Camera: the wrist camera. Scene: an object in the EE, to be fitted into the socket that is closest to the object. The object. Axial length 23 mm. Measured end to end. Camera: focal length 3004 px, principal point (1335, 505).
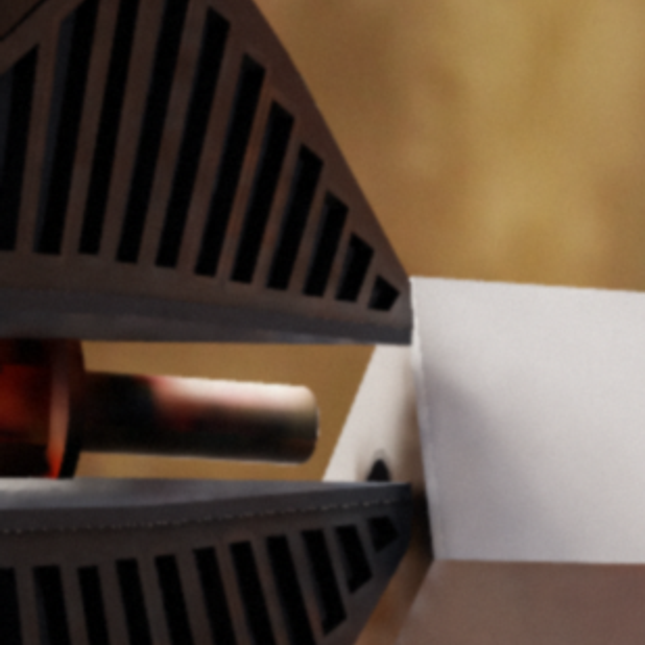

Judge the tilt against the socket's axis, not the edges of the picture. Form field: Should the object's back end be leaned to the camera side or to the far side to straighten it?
The back end should be leaned 8° to the far side.
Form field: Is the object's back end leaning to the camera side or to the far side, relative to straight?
The back end leans 8° to the camera side.
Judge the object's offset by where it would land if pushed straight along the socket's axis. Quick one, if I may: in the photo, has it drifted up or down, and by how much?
Up, 6.9 mm
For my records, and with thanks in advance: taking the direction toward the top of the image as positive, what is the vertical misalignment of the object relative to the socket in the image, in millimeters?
+6.9 mm
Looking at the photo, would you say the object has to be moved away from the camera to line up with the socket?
No
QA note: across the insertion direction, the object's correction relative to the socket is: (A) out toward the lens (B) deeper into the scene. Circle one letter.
A
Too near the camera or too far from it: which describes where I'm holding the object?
Too far from it.
